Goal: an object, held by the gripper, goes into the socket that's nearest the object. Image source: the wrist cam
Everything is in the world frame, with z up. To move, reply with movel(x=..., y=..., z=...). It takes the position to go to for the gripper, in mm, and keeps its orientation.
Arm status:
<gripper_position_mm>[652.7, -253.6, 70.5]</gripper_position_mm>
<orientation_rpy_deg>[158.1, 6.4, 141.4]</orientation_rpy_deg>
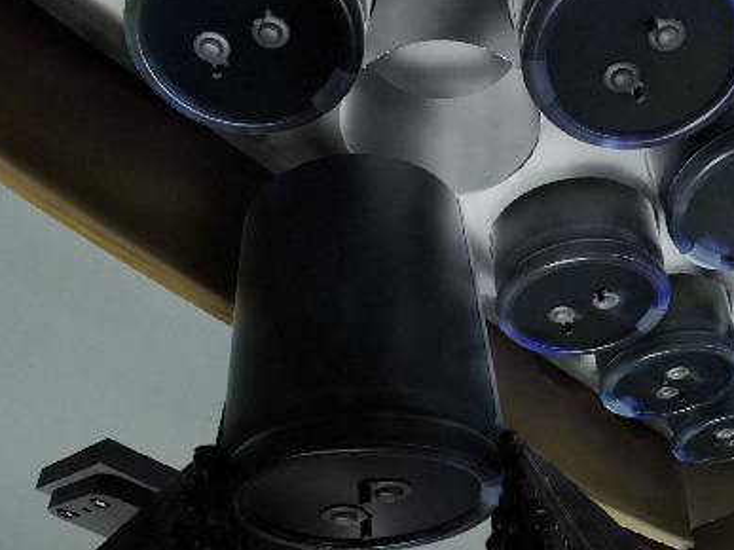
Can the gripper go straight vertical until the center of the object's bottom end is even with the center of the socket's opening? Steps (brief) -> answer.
Now at [652.7, -253.6, 70.5]
Move by [0.0, 0.0, -27.6]
x: 652.7 + 0.0 = 652.7
y: -253.6 + 0.0 = -253.6
z: 70.5 - 27.6 = 42.9
Final answer: movel(x=652.7, y=-253.6, z=42.9)
